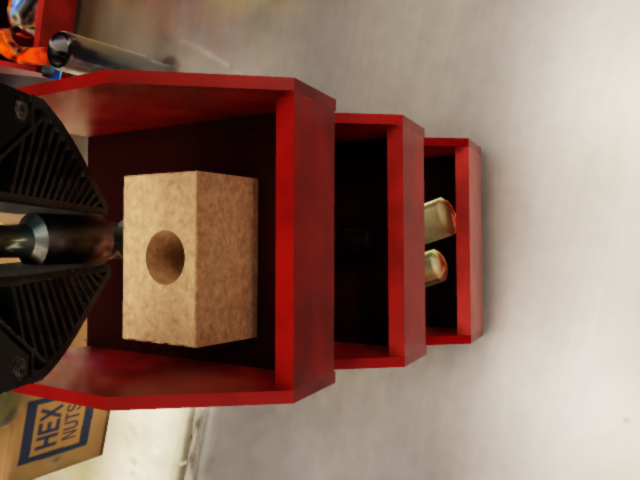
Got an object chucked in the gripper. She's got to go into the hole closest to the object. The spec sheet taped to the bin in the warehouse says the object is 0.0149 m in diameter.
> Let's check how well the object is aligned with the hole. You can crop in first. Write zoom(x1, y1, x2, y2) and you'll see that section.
zoom(0, 120, 300, 420)
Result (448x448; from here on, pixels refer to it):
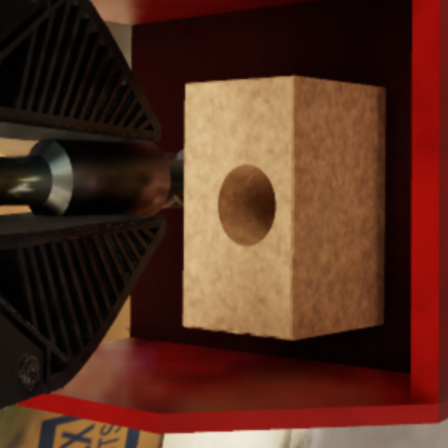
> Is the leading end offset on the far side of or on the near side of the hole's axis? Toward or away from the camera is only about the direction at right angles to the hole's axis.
near side
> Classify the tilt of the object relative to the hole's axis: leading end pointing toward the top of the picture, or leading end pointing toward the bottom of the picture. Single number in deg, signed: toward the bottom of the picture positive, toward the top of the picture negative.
-1
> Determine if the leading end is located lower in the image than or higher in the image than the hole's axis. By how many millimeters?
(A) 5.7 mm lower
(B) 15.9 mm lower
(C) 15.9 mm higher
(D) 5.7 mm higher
D
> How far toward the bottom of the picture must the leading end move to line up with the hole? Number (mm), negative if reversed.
5.7
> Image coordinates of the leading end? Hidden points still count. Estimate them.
(145, 179)
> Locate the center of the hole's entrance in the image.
(246, 205)
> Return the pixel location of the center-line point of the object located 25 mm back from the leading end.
(30, 180)
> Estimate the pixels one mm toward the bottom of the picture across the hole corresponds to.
4.4
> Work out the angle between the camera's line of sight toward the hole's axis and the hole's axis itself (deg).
46 deg
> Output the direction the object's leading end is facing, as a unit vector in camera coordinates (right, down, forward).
[0.54, -0.01, 0.84]
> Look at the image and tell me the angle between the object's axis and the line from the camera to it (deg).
51 deg
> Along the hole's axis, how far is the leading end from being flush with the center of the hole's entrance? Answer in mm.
29.7 mm
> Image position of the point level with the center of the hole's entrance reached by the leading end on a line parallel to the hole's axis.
(254, 180)
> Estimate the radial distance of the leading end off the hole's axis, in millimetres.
6.2 mm
